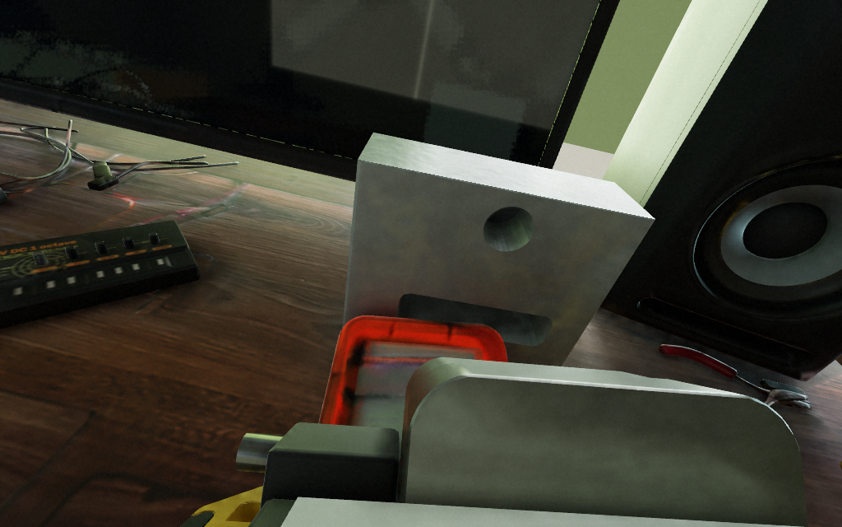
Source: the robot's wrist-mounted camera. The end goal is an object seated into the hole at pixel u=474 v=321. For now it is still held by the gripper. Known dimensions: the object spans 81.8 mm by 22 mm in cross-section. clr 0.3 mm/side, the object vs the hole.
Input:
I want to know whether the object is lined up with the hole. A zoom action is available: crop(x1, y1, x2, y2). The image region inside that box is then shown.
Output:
crop(140, 17, 650, 527)
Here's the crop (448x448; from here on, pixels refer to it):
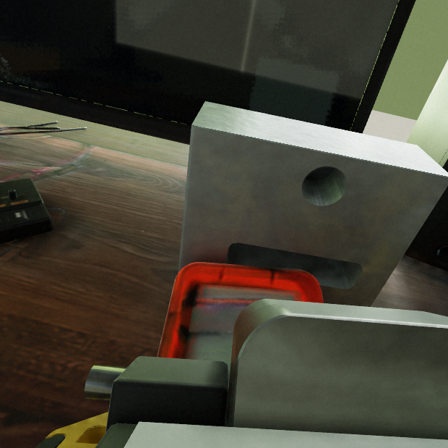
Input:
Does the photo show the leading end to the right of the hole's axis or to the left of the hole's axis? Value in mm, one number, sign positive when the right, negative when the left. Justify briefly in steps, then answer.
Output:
Leading end at x=248, y=273, hole at x=293, y=267
Gap along the axis ≈ 5.0 mm
Pushed straight in, it lands at x=248, y=267
Its miss has a component of 45.1 px to the left
Scale that way ≈ 1.65 px/mm
Offset = 45.1 / 1.65 = 27.3 mm
Answer: -27.3
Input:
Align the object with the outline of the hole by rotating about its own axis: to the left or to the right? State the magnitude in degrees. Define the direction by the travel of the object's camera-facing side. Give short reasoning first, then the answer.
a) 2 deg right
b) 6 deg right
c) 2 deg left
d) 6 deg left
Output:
Across its leading end, its midline runs from x=191, y=269 to x=304, y=277
Matched to the hole, that would run from x=191, y=265 to x=302, y=280
So it's rolled about 6° to the left
Answer: b
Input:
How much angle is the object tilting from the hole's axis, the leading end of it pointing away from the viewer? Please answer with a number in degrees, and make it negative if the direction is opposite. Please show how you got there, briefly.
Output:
If it were straight, the object would be seen about 45° from end-on
It's seen about 53° from end-on
Its rear end leans 53 - 45 = 8° away from the viewer, so its leading end points toward the viewer
Answer: -8
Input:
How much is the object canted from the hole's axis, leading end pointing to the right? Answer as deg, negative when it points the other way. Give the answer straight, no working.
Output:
0
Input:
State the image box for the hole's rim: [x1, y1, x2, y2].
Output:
[223, 241, 365, 290]
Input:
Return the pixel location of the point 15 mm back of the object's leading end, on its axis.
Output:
x=247, y=295
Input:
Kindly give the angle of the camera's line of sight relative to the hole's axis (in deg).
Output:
44 deg
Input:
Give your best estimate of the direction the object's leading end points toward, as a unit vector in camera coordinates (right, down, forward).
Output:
[0.02, -0.68, 0.73]
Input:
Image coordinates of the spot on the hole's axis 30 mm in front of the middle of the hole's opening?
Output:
x=298, y=306
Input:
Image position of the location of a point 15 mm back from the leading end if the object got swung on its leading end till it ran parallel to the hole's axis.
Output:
x=247, y=292
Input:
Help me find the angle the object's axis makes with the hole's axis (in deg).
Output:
9 deg
